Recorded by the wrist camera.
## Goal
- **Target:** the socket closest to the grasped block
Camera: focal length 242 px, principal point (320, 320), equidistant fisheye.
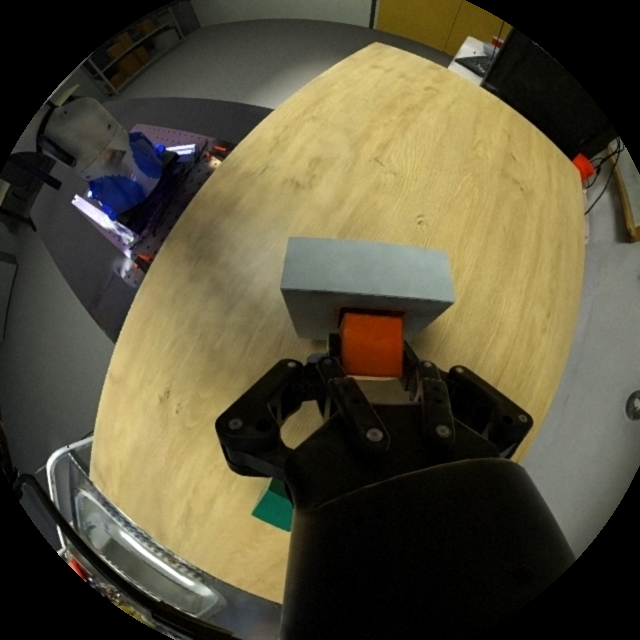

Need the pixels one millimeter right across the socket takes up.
1.4
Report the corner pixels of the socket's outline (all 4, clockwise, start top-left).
(340, 306), (406, 311), (389, 331), (337, 328)
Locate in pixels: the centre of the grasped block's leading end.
(368, 322)
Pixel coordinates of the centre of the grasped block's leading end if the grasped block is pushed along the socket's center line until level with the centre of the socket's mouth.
(368, 320)
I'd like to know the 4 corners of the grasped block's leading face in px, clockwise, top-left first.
(344, 311), (404, 316), (387, 331), (338, 327)
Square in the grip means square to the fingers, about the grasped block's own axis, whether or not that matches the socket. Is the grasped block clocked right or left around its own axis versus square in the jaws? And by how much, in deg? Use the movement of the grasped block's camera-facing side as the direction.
0.4 degrees right
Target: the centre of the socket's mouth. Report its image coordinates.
(368, 320)
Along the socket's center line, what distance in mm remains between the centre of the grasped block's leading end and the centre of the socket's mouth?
1 mm
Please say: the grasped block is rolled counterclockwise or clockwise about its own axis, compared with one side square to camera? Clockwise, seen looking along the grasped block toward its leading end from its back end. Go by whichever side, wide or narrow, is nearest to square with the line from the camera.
Clockwise
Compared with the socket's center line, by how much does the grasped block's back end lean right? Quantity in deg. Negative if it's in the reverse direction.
-1.2
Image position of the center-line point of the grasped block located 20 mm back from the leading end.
(367, 350)
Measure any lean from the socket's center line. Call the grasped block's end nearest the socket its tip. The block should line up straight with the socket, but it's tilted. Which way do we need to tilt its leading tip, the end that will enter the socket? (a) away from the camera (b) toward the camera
a
